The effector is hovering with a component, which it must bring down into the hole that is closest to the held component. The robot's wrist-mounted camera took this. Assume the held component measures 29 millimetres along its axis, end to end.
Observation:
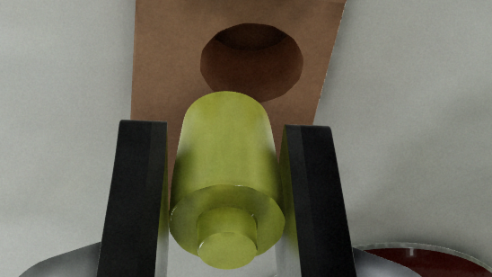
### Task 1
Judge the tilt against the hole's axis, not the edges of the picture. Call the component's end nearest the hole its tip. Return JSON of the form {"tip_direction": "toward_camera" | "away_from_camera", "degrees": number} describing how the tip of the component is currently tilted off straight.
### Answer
{"tip_direction": "away_from_camera", "degrees": 3.5}

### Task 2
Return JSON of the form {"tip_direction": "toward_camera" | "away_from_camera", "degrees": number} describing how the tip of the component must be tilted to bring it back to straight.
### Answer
{"tip_direction": "toward_camera", "degrees": 3.5}

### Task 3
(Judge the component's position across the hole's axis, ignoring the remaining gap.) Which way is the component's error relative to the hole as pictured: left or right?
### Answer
Left

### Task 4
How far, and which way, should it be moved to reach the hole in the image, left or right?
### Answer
4.9 mm right

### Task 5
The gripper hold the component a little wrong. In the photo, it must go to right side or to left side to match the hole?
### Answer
Right side
